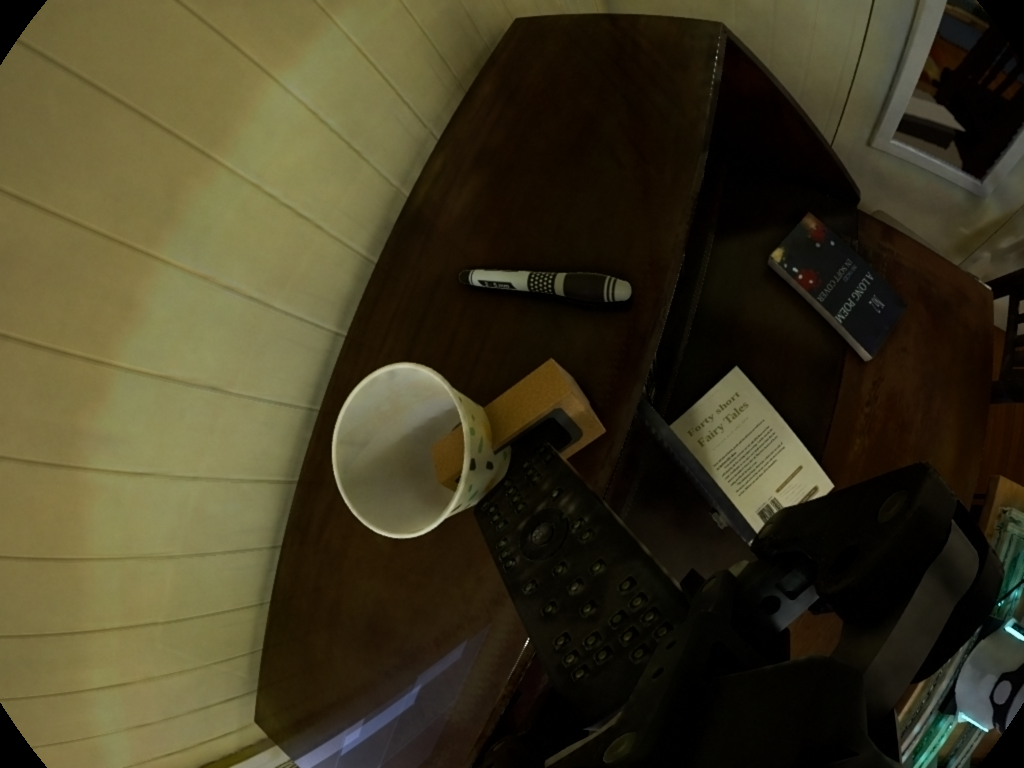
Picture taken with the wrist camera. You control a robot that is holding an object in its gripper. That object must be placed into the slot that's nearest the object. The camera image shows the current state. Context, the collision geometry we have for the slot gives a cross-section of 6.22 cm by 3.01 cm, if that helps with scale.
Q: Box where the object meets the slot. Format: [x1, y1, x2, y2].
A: [360, 340, 760, 740]
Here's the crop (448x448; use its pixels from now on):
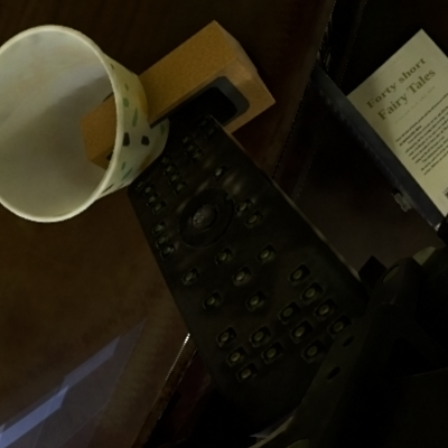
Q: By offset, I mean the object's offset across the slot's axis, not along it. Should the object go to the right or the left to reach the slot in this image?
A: The right
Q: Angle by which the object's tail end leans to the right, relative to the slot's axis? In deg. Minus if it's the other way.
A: 7.1
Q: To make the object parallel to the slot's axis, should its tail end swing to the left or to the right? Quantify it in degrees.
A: 7.1 deg left
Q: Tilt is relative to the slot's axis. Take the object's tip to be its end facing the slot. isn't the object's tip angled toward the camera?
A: no
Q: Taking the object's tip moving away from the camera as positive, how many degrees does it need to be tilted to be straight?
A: -18.3°
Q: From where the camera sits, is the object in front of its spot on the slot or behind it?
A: behind
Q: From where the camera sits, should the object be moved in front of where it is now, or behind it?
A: in front
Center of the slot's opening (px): [179, 132]
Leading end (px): [178, 161]
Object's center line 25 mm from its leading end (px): [196, 189]
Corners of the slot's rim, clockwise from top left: [116, 152], [214, 84], [241, 111], [149, 172]
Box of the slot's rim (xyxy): [116, 84, 241, 172]
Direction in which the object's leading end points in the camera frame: [-0.32, -0.32, 0.89]
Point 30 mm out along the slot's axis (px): [198, 177]
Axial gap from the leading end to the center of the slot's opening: 14.4 mm
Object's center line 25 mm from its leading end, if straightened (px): [194, 201]
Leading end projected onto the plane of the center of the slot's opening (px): [169, 140]
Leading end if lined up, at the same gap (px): [188, 153]
